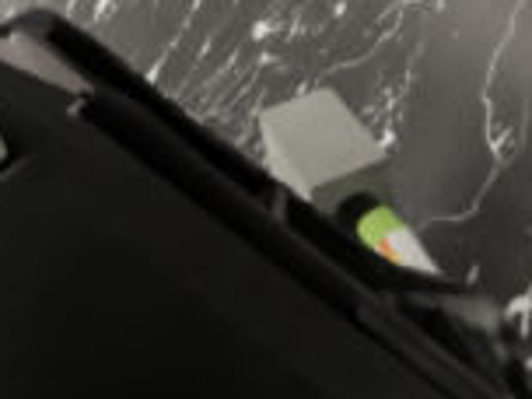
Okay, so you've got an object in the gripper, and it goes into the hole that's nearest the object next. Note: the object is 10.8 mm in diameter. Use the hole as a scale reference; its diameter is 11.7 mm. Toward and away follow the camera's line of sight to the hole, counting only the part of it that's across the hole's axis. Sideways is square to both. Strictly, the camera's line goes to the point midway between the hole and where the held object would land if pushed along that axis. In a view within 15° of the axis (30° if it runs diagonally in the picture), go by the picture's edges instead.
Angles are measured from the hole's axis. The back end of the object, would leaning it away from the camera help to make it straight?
No
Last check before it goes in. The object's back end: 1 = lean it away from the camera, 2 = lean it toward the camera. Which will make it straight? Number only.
2
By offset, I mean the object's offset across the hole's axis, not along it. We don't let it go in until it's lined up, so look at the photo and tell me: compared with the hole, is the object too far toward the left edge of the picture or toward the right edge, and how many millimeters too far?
Toward the right edge, 2 mm
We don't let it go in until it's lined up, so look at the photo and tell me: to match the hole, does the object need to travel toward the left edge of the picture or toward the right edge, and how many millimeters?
Toward the left edge, 2 mm
